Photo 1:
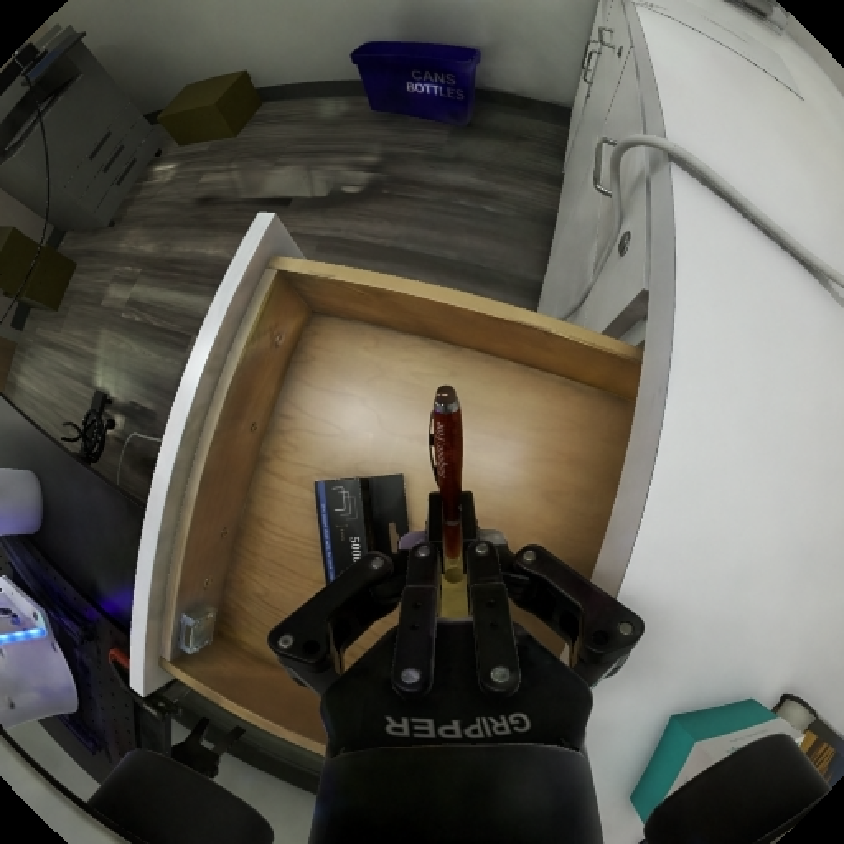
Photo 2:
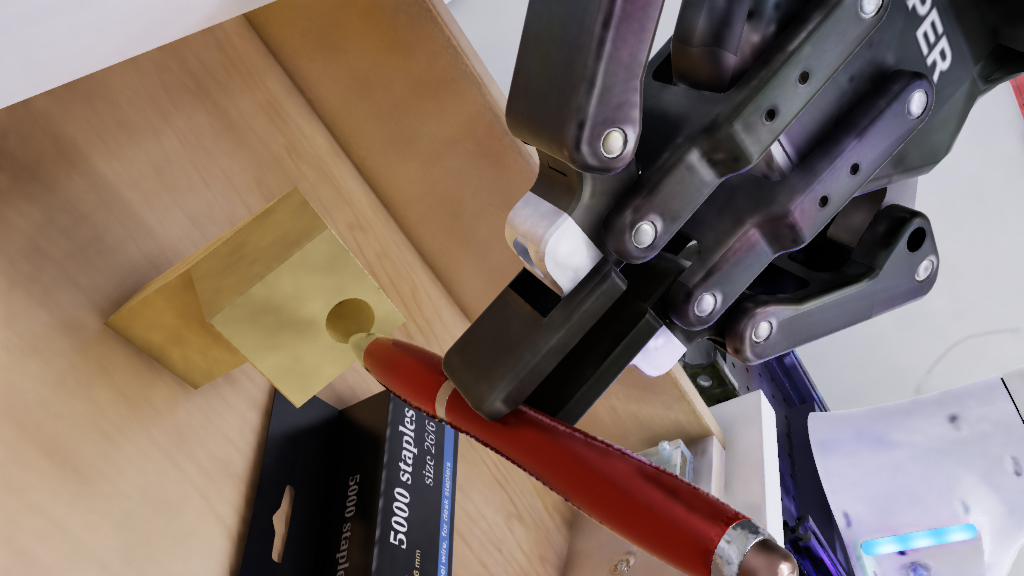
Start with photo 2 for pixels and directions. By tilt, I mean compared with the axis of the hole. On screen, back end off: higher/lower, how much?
Higher, 10°
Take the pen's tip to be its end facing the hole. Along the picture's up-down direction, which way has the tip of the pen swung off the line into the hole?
Downward
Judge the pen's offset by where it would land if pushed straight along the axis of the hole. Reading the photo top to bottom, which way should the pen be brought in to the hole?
Toward the top
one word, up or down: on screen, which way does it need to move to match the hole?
up
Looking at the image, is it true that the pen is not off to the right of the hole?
Yes
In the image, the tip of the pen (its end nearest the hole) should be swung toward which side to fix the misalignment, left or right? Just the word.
right
